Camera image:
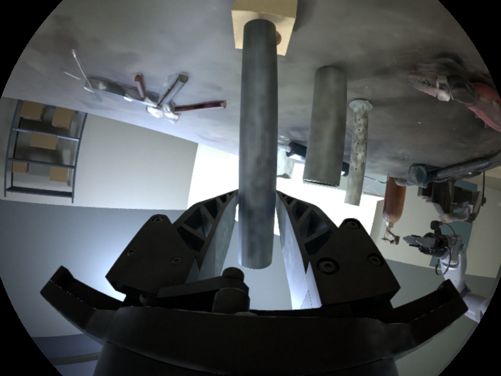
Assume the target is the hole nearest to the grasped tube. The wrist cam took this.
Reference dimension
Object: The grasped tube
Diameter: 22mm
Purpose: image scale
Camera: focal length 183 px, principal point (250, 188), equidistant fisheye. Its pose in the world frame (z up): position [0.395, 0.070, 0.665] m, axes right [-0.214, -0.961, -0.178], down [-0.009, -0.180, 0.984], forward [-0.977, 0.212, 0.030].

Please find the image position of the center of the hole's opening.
(266, 37)

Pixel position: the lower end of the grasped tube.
(259, 28)

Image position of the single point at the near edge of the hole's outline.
(269, 27)

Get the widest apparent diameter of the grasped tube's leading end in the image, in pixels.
32 px

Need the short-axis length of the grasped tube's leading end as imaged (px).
19 px

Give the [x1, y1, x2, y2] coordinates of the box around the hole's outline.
[250, 27, 281, 47]

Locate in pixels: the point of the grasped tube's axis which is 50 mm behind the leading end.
(259, 89)

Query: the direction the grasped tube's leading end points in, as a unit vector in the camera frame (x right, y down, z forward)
[0.02, -0.99, -0.14]

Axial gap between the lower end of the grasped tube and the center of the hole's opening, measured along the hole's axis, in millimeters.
11.4 mm

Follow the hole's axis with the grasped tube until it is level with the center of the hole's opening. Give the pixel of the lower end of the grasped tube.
(262, 19)

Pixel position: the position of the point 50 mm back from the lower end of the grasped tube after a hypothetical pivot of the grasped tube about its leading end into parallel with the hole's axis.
(246, 84)

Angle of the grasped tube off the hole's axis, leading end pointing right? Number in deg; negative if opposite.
-10

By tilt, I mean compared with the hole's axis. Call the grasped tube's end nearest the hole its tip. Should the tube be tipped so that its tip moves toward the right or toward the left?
Its tip should move toward the right.

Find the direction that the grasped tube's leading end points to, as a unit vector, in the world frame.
[0.14, 0.13, -0.98]

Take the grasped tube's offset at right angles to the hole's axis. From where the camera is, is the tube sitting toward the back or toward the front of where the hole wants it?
front

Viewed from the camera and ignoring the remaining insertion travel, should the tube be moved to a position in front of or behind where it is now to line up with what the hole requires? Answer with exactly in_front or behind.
behind

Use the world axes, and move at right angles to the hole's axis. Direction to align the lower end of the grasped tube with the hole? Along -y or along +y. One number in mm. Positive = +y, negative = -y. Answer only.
+0.2

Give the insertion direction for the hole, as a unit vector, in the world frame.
[0.00, 0.00, -1.00]

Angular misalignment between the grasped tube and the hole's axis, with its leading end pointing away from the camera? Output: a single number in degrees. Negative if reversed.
-5

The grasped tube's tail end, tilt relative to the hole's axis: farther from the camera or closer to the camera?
Farther
